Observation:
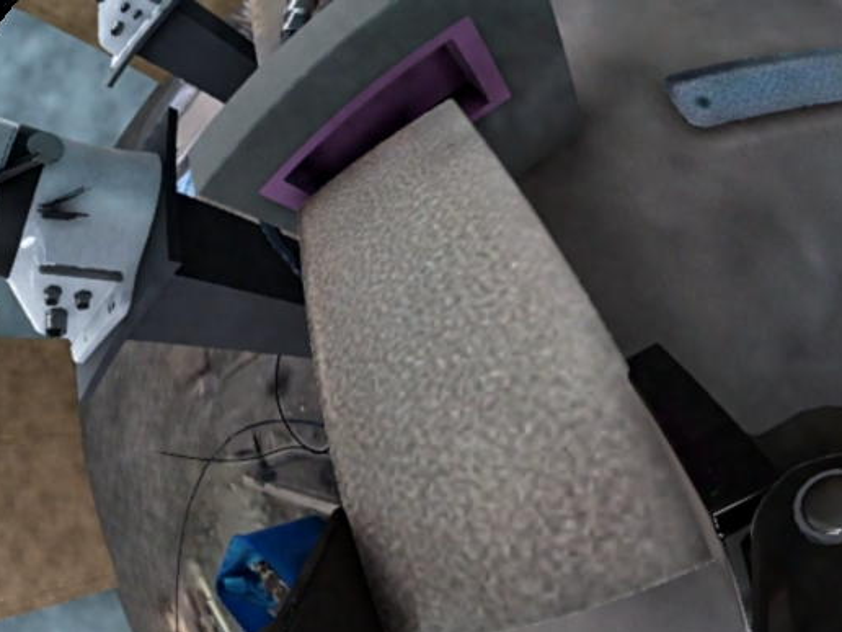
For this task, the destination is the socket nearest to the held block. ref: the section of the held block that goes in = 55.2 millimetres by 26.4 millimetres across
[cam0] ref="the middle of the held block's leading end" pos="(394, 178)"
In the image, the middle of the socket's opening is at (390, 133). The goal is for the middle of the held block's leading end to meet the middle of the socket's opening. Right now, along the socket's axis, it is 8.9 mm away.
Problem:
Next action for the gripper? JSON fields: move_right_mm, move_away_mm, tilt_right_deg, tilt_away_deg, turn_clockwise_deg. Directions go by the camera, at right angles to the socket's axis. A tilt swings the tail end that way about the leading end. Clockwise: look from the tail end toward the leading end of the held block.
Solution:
{"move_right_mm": 6.8, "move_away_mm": -8.5, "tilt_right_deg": 9, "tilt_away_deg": 15, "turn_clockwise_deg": -1}
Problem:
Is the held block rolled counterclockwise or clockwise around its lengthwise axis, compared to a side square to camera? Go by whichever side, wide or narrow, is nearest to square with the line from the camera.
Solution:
counterclockwise
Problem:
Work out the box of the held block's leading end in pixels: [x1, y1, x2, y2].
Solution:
[296, 95, 493, 249]
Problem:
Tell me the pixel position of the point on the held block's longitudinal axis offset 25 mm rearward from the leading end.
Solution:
(411, 232)
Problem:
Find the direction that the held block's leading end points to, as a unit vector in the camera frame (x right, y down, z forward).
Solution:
[-0.31, -0.87, 0.39]
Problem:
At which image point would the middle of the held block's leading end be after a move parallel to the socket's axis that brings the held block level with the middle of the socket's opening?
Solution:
(383, 161)
